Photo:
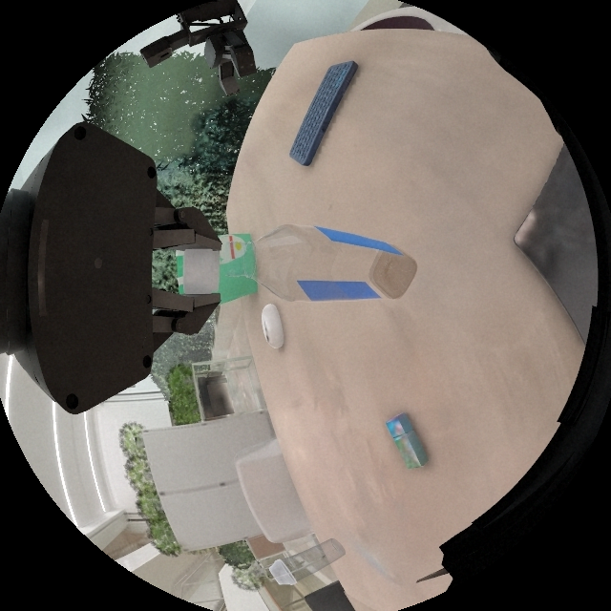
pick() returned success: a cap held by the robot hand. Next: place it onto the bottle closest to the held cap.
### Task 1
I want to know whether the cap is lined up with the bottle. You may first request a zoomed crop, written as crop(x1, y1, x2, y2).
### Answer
crop(150, 220, 250, 320)
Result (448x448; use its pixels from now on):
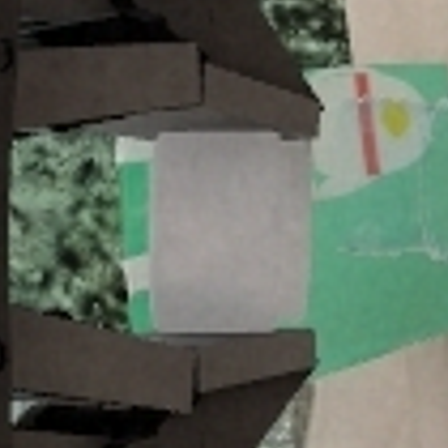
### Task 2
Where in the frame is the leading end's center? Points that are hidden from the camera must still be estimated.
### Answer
(302, 231)
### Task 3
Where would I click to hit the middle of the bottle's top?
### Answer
(353, 175)
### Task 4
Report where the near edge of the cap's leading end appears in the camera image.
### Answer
(311, 234)
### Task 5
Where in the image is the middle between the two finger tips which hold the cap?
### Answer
(246, 235)
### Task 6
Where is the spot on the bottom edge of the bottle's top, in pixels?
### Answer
(350, 256)
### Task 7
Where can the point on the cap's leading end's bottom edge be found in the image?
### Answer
(301, 321)
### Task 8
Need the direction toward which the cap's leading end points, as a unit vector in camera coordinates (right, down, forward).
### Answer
[0.88, -0.03, 0.48]
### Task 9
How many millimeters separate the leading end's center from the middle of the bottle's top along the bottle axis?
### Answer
9 mm
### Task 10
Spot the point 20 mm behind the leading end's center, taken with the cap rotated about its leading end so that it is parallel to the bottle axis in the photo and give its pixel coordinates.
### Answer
(180, 231)
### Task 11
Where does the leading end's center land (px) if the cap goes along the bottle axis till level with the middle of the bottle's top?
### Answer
(355, 231)
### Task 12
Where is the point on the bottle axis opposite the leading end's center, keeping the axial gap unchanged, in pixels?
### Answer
(301, 174)
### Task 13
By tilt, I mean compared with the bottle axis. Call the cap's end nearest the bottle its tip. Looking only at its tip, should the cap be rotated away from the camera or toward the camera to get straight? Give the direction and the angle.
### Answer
Away from the camera, 4°
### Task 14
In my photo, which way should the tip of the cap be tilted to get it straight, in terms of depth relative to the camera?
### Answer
Away from the camera
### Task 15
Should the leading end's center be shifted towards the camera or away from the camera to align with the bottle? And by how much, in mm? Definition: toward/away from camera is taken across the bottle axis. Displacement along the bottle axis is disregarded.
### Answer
Can't tell exactly from this view: somewhere between 8 mm towards and 7 mm away. A closer look or another angle would help.
